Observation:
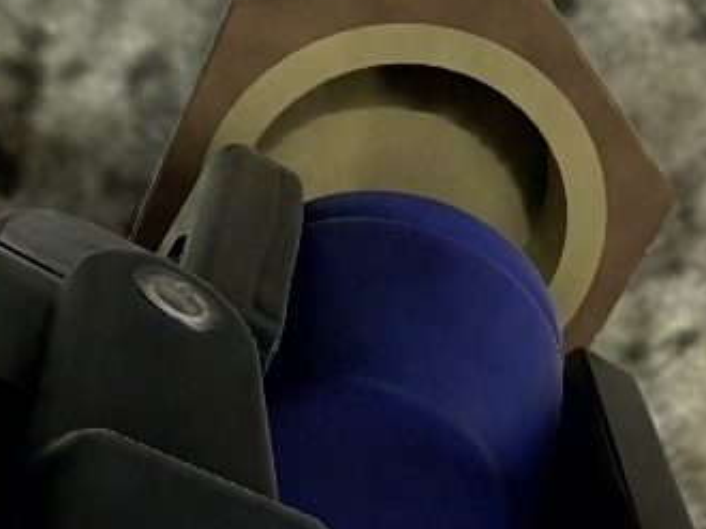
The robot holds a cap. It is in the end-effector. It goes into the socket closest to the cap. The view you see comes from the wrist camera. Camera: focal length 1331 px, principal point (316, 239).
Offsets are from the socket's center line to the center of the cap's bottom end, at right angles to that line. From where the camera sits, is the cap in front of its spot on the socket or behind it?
behind
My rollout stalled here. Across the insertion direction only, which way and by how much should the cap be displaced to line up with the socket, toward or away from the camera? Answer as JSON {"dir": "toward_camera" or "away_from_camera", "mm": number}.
{"dir": "toward_camera", "mm": 3.8}
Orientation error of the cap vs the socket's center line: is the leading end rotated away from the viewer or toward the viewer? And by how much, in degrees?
toward, 13 degrees
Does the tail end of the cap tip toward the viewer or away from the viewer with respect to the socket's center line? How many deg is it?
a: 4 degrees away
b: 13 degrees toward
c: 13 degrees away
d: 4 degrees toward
c
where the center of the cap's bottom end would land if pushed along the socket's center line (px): (390, 262)
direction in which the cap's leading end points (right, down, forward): [0.22, -0.59, 0.78]
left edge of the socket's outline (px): (233, 239)
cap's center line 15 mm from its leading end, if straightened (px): (400, 403)
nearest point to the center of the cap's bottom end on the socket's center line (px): (404, 280)
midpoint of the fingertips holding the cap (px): (373, 350)
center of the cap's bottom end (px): (394, 319)
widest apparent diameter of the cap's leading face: 333 px
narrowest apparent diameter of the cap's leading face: 251 px
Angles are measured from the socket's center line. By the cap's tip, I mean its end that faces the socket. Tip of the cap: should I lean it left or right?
Left.
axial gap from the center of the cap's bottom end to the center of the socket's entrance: 12.7 mm
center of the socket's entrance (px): (399, 225)
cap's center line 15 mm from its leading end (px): (362, 435)
